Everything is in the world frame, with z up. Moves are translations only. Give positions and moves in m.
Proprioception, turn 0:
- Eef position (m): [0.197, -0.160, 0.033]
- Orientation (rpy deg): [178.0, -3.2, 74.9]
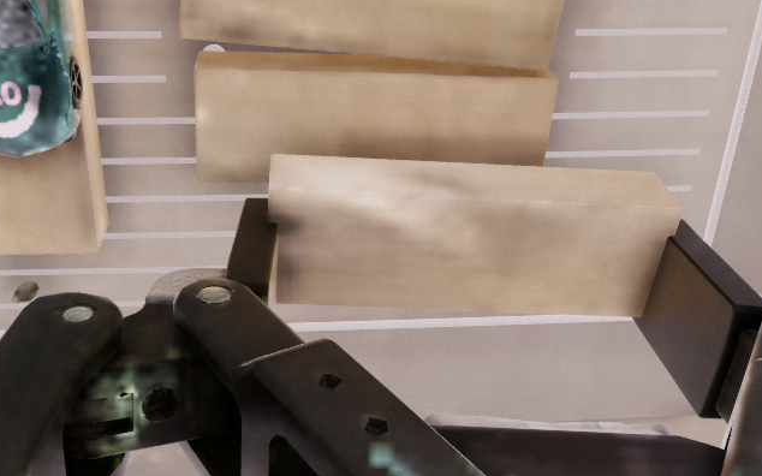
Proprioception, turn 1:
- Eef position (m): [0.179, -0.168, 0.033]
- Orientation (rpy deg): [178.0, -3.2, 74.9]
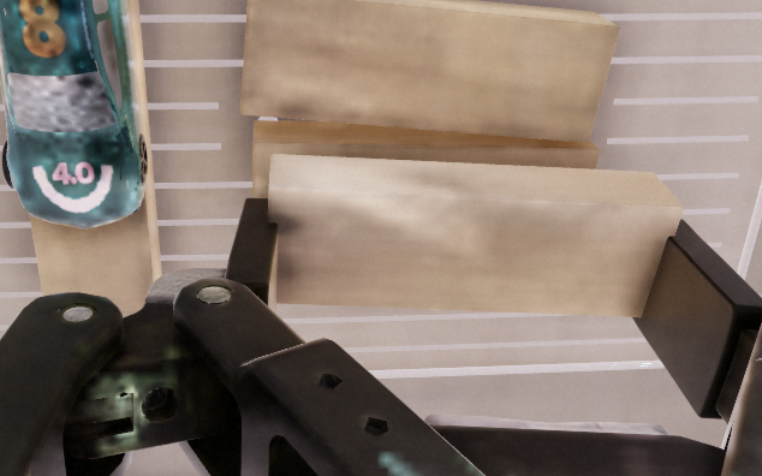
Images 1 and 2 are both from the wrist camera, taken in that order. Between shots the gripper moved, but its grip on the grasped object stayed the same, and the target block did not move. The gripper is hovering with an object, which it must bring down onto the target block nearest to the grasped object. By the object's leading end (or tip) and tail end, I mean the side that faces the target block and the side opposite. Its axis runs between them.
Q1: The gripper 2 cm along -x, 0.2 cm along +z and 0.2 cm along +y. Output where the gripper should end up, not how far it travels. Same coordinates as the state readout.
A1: [0.159, -0.166, 0.035]
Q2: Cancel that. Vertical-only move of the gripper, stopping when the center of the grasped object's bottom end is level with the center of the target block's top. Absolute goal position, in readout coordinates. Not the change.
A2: [0.179, -0.168, 0.018]
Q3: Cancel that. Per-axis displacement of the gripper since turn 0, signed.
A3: [-0.018, -0.008, 0.000]
